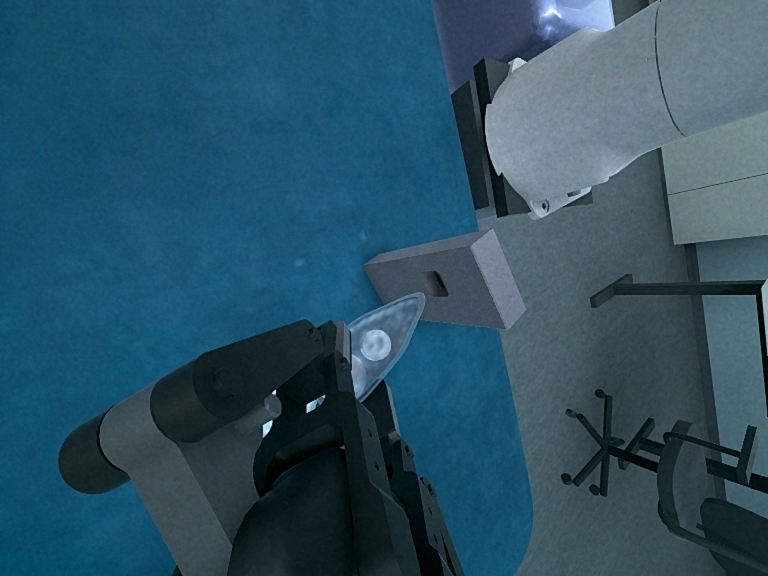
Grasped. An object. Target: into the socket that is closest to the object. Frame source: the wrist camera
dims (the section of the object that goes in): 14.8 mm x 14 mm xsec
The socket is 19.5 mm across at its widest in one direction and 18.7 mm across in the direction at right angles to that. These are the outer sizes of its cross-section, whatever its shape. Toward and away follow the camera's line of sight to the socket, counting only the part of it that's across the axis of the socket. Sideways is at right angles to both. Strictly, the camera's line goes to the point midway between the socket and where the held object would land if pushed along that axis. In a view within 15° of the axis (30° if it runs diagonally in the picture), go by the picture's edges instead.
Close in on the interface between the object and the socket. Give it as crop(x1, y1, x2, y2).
crop(350, 230, 490, 370)
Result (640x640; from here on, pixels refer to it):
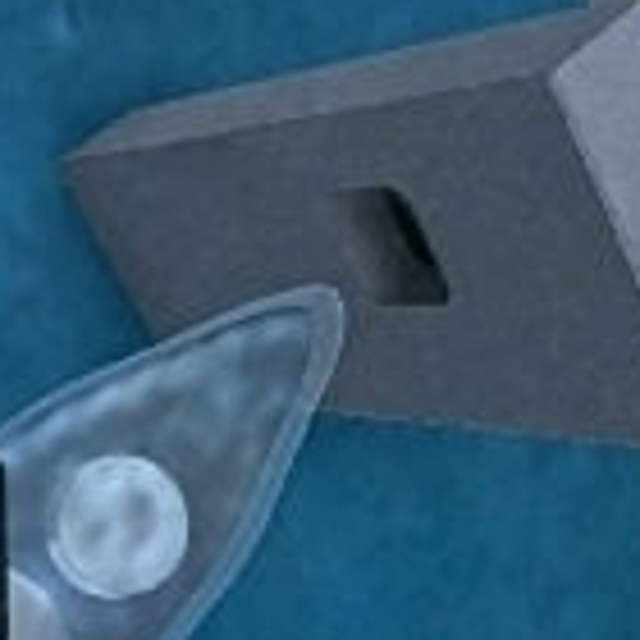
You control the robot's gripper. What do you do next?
Tilt the object's back end 4 degrees up in the image, pivoting on its leading end. Twist it 19 degrees clockwise, as seen from its back end. Then guide it straight in.
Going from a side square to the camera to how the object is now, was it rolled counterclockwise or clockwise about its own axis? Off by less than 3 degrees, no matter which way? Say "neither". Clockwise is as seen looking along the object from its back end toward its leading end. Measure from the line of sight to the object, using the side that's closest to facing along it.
clockwise
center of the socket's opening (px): (383, 247)
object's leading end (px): (321, 302)
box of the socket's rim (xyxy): [312, 183, 458, 305]
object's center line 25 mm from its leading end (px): (201, 418)
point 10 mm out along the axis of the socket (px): (337, 286)
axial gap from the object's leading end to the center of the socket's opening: 13.8 mm
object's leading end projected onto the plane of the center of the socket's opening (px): (385, 248)
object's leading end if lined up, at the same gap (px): (319, 301)
